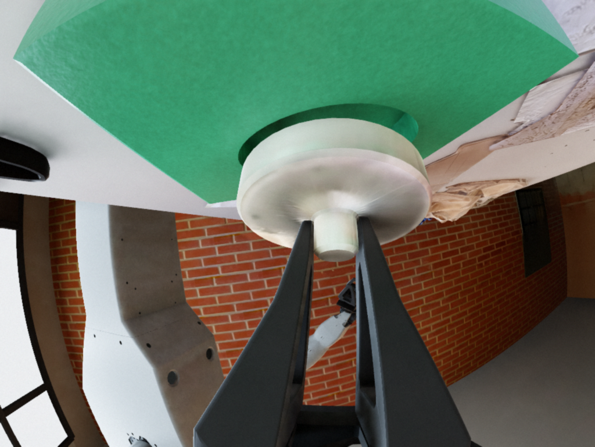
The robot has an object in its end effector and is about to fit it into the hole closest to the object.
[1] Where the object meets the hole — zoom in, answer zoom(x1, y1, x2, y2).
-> zoom(170, 0, 490, 320)
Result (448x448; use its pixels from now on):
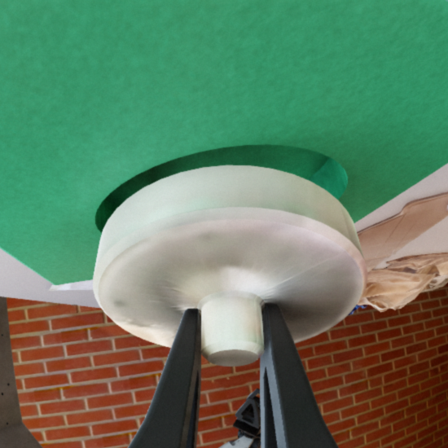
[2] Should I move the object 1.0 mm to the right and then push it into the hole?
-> Not yet. Swing the object's back end 6° to the right and 23° away from the viewer, pivoting on its leading end. Then make that move, and push it straight in.
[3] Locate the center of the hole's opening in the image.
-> (223, 210)
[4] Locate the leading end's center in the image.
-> (229, 261)
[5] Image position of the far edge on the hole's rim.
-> (229, 242)
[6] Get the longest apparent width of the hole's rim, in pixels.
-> 256
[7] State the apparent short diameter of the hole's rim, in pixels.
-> 94
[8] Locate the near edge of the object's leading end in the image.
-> (217, 161)
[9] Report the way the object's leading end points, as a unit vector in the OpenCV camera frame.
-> [0.03, -0.89, 0.45]
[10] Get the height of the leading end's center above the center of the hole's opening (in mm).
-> 14.6
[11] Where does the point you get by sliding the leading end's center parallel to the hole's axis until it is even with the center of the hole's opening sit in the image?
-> (219, 210)
